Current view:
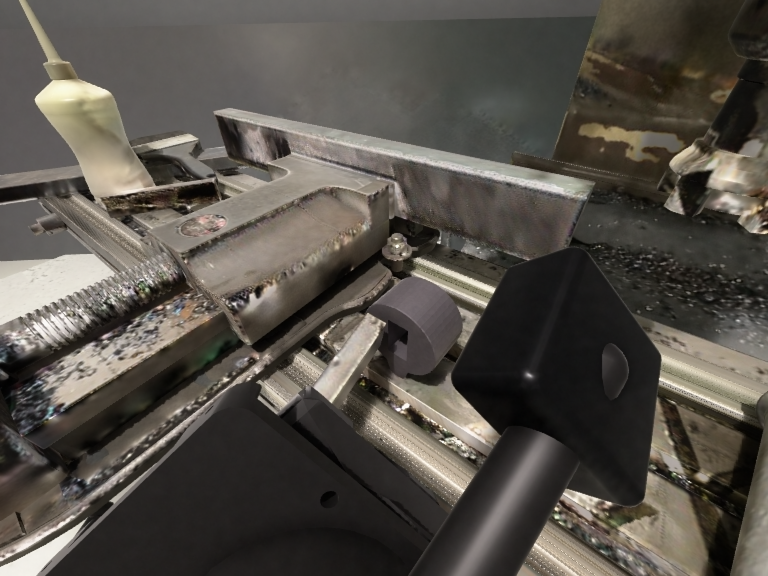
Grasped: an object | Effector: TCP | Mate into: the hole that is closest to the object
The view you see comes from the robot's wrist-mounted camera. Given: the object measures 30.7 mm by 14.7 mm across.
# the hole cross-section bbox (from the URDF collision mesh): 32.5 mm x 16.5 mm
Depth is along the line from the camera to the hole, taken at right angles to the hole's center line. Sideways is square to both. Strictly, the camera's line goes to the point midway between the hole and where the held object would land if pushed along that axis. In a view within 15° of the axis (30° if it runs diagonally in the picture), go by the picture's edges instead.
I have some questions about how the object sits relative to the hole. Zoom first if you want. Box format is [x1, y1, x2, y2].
[260, 270, 420, 430]
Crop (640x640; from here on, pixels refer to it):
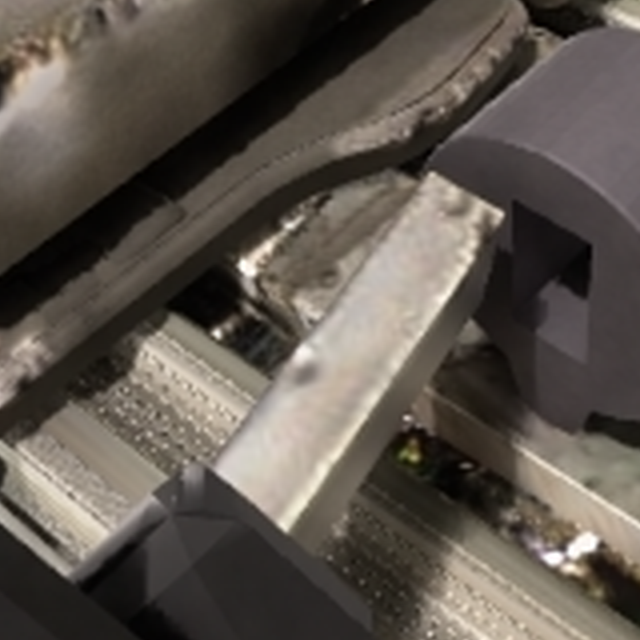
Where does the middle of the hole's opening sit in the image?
(549, 284)
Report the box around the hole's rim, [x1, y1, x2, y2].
[512, 198, 592, 365]
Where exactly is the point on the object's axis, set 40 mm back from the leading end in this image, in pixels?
(325, 426)
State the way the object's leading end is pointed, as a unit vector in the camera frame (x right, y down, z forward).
[0.49, -0.64, 0.59]
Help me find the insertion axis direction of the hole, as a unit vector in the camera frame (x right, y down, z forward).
[0.62, -0.52, 0.59]
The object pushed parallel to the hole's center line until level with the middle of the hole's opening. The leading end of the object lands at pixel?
(482, 215)
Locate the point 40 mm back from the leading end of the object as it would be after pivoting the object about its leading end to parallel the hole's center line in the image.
(290, 392)
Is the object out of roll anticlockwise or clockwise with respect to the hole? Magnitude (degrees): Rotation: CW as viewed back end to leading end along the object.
Clockwise, 13.8°
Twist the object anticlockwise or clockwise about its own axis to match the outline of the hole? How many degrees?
Anticlockwise, 13.8°
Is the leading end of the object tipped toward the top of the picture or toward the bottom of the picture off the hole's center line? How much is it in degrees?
Up, 10.7°
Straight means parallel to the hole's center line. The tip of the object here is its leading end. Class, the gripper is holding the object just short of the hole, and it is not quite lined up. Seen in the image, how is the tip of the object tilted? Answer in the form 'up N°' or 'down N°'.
up 10.7°
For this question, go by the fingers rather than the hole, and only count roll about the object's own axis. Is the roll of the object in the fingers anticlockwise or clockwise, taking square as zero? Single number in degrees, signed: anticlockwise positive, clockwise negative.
+30.5
